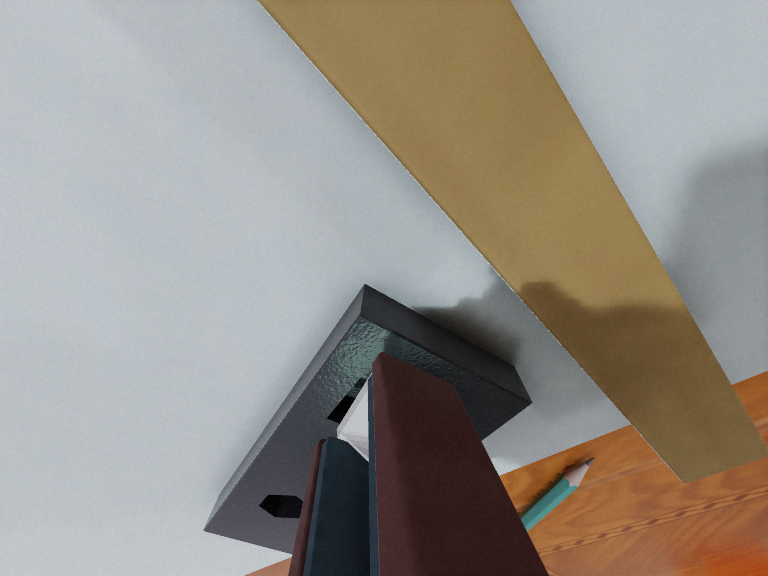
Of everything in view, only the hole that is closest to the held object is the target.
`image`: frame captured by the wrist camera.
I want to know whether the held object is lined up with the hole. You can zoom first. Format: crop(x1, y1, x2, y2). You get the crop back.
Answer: crop(280, 280, 490, 490)
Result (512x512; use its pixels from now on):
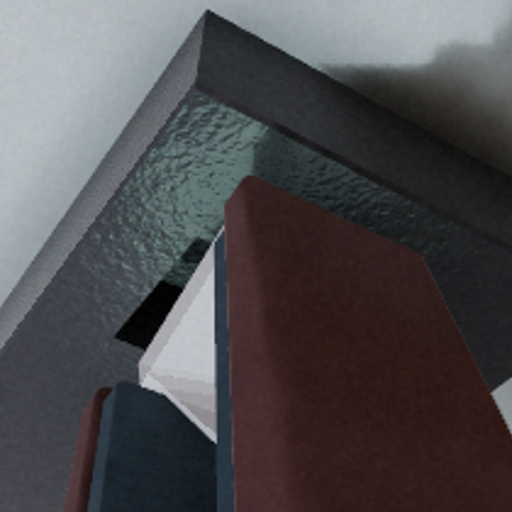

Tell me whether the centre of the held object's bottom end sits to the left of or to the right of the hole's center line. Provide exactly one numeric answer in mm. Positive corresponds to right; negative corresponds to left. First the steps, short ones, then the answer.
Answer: Leading end at [269, 313], hole at [231, 323]
Gap along the axis ≈ 7.1 mm
Pushed straight in, it lands at [269, 262]
Its miss has a component of 36.0 px right
Scale that way ≈ 8.15 px/mm
Offset = 36.0 / 8.15 = 4.4 mm
Final answer: 4.4

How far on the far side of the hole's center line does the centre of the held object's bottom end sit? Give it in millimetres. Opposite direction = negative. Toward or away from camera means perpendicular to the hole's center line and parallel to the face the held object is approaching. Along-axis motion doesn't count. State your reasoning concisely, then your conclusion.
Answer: Leading end at [269, 313], hole at [231, 323]
Gap along the axis ≈ 7.1 mm
Pushed straight in, it lands at [269, 262]
Its miss has a component of 61.6 px to the near side
Scale that way ≈ 5.52 px/mm
Offset = 61.6 / 5.52 = 11.2 mm
Final answer: -11.2

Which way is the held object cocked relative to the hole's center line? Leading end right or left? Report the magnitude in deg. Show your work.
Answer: Leading end at [269, 313]
10 mm back along its center line: [294, 395]
If it were straight, that would be at [269, 400]
The difference has a component of 24.5 px right
At about 10.19 px/mm, that's 24.5 / 10.19 = 2.4 mm
Its tail end leans asin(2.4 / 10) = 14° that way, so its leading end points left
Final answer: 14° left

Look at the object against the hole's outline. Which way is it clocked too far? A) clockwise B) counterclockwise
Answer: B

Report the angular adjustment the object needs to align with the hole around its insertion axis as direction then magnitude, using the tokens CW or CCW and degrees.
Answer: CW 4

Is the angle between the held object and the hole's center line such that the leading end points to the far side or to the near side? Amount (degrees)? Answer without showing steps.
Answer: 2° to the far side

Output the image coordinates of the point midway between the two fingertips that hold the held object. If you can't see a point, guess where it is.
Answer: [249, 360]

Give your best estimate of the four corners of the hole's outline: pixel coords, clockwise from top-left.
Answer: [197, 236], [355, 308], [261, 396], [112, 337]

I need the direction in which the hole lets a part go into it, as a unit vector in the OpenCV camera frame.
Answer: [0.02, -0.50, 0.87]

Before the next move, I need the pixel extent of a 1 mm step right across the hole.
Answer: 7.9

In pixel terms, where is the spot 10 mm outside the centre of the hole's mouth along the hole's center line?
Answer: [228, 398]

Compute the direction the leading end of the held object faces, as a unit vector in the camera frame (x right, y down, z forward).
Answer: [-0.22, -0.45, 0.86]

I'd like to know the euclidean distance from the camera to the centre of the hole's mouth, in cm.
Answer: 9.9 cm
